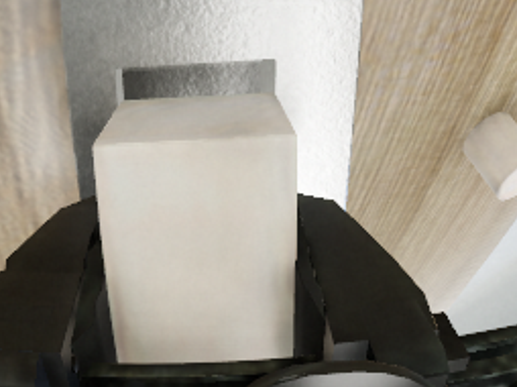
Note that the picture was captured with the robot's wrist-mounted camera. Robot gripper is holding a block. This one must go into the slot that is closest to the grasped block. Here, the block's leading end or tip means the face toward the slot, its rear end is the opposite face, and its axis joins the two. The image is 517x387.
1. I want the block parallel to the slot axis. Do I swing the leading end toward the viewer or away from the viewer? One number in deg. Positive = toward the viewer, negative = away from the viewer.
11.9
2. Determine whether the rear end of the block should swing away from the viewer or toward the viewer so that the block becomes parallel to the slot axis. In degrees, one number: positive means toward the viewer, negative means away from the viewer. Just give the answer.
-11.9
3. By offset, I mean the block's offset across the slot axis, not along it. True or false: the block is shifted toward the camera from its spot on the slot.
False
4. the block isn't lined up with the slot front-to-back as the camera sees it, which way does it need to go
forward, toward the camera
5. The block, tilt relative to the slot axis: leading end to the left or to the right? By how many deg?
Right, 3.9°
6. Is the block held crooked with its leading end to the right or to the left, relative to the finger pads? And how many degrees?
Right, 0.8°
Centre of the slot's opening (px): (199, 203)
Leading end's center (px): (204, 242)
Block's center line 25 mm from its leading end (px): (203, 305)
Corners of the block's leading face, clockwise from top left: (120, 96), (275, 92), (276, 358), (144, 362)
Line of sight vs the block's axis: 25.4°
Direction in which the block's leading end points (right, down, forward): [-0.05, -0.15, 0.99]
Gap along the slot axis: 7.2 mm
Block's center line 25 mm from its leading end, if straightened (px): (217, 327)
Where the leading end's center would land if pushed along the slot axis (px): (201, 222)
